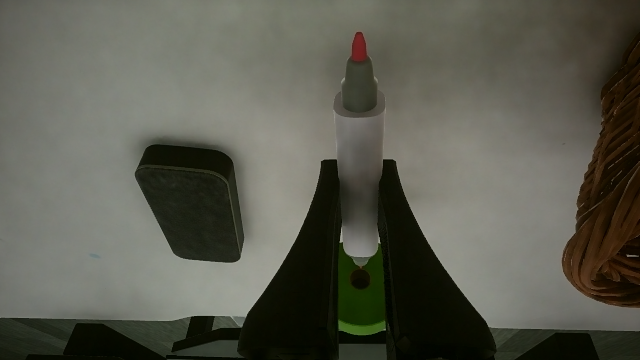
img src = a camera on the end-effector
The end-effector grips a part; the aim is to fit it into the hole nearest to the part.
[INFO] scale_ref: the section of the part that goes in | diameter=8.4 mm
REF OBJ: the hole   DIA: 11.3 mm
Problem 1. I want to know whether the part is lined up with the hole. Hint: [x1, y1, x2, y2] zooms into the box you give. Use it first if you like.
[320, 220, 420, 320]
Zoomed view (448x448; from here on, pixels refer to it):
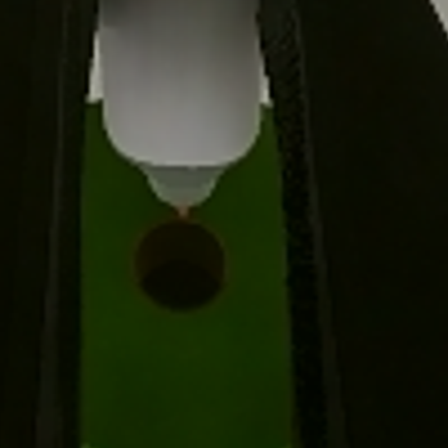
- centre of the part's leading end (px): [182, 215]
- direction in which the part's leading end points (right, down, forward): [0.08, 0.69, 0.72]
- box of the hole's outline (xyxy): [134, 221, 225, 307]
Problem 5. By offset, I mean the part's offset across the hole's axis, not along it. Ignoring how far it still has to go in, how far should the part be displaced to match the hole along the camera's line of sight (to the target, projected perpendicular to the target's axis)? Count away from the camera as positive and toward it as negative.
+2 mm
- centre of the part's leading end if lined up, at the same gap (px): [180, 199]
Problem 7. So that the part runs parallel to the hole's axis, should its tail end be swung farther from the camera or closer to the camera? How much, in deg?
closer, 6 deg
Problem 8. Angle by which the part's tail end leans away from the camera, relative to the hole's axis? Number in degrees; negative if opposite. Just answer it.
6
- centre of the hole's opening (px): [180, 263]
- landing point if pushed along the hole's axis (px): [182, 278]
